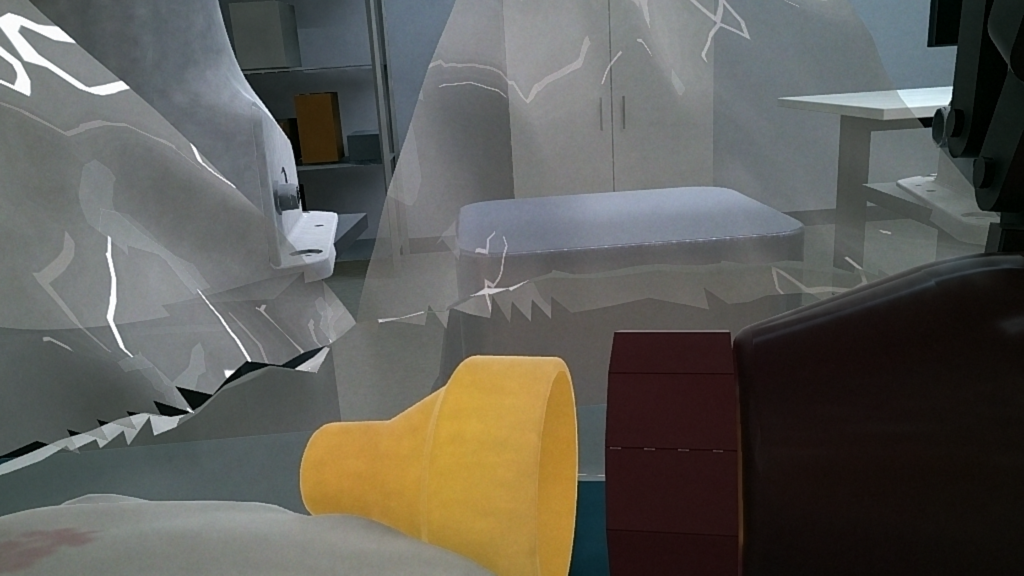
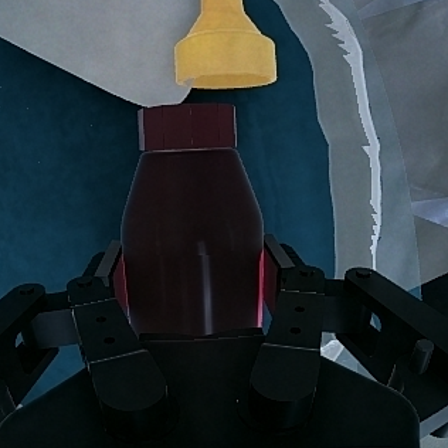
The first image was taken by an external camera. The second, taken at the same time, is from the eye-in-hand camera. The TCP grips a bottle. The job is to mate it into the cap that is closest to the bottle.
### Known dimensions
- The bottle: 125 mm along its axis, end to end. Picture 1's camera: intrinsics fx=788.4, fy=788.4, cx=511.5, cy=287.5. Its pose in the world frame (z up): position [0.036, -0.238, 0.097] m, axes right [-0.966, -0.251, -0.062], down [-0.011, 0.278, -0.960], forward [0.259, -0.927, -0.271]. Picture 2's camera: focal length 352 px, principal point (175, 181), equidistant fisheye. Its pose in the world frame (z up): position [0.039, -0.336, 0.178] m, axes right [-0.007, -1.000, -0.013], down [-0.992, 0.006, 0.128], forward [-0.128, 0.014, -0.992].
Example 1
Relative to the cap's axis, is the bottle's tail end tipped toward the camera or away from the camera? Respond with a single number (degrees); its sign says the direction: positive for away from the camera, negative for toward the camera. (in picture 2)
-1
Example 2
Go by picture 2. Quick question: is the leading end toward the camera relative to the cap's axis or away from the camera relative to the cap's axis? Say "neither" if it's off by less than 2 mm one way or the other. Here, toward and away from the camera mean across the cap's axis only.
Toward
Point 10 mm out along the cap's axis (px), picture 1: (618, 487)
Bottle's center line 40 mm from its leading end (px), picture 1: (930, 470)
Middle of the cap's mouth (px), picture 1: (559, 484)
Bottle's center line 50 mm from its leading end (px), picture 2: (192, 236)
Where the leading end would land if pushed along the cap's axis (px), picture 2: (185, 77)
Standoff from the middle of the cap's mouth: 12 mm
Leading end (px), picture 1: (618, 459)
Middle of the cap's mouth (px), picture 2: (226, 82)
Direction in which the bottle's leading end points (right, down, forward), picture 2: [-0.05, -0.99, -0.11]
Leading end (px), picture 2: (186, 108)
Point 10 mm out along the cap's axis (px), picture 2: (227, 105)
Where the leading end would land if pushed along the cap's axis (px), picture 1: (534, 455)
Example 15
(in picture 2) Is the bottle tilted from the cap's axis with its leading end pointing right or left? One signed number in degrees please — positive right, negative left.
-1
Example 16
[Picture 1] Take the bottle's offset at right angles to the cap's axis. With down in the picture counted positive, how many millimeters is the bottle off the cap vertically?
-4 mm
